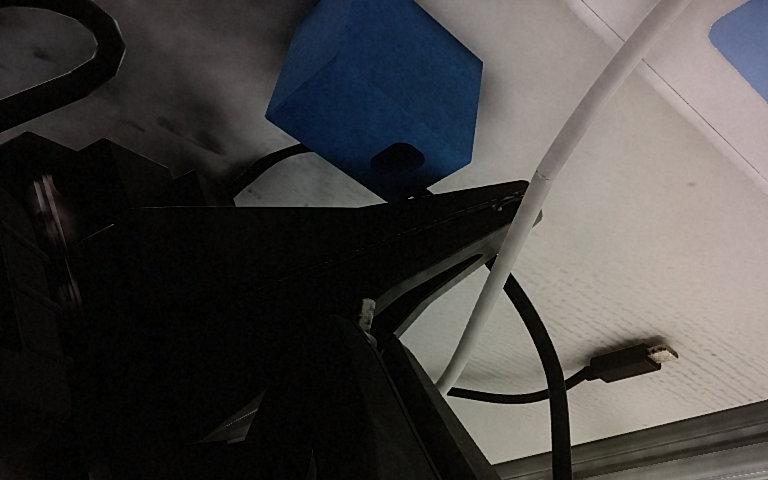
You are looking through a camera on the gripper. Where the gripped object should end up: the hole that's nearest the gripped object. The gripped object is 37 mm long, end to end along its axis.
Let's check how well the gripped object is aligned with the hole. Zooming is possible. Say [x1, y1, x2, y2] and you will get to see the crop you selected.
[310, 90, 550, 330]
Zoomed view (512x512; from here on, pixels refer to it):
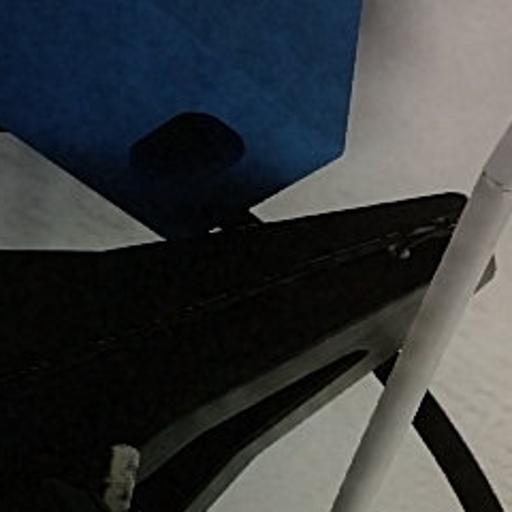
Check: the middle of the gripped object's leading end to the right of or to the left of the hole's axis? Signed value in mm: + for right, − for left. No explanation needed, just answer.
-2
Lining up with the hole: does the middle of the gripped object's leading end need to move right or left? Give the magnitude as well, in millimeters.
2 mm right
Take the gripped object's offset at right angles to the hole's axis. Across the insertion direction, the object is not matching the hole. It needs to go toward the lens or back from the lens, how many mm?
Toward the lens, 2 mm.
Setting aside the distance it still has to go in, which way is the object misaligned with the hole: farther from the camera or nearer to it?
Farther
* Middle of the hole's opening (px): (185, 152)
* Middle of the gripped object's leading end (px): (102, 461)
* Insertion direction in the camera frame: [0.16, -0.81, 0.57]
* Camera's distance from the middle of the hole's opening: 14.2 cm
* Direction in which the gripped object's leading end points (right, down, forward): [0.17, -0.80, 0.57]
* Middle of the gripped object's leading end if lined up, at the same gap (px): (125, 453)
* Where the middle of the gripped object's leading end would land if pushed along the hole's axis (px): (164, 163)
